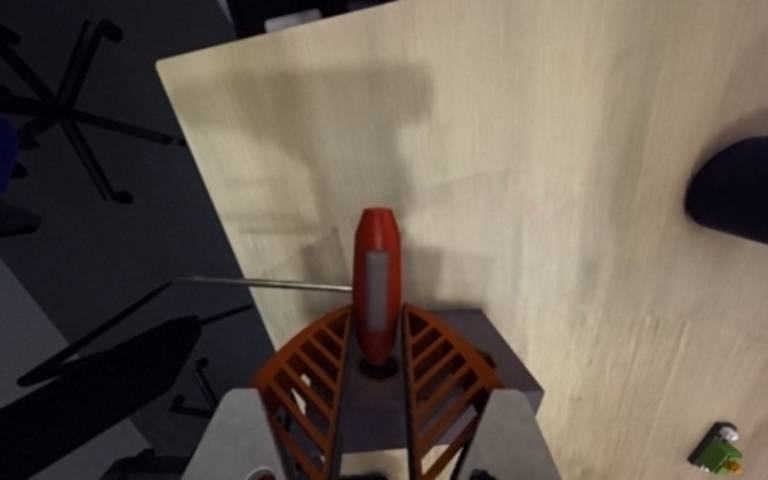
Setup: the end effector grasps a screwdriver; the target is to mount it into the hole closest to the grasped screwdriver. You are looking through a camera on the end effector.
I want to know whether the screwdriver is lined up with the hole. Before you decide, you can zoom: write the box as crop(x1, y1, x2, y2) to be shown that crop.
crop(250, 220, 490, 460)
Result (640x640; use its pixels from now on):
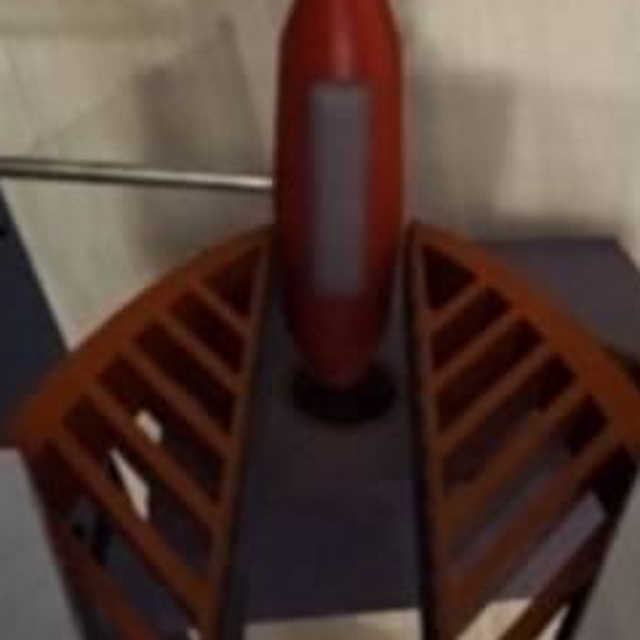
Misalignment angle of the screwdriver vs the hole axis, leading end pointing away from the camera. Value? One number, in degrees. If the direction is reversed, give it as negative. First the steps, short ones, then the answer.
If it were straight, the screwdriver would be seen about 43° from end-on
It's seen about 44° from end-on
Its tail end leans 44 - 43 = 1° away from the camera, so its leading end points toward the camera
So: -1
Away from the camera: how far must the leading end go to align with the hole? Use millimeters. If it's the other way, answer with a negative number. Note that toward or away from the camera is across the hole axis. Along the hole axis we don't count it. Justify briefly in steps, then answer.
Leading end at [336, 372], hole at [343, 388]
Gap along the axis ≈ 14.0 mm
Pushed straight in, it lands at [334, 422]
Its miss has a component of 34.2 px toward the camera
Scale that way ≈ 3.92 px/mm
Offset = 34.2 / 3.92 = 8.7 mm
So: +8.7
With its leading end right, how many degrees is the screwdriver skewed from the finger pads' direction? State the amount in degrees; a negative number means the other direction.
-2
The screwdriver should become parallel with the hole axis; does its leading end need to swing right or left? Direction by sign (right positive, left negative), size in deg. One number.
-1
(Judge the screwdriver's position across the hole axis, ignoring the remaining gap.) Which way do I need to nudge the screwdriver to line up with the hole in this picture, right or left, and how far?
Right, 1.6 mm
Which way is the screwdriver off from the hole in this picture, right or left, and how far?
Left, 1.6 mm
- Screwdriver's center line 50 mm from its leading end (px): [339, 156]
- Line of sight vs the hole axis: 42°
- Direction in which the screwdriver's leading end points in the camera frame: [-0.02, 0.95, 0.32]
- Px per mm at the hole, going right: 4.4
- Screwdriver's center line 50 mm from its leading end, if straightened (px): [343, 159]
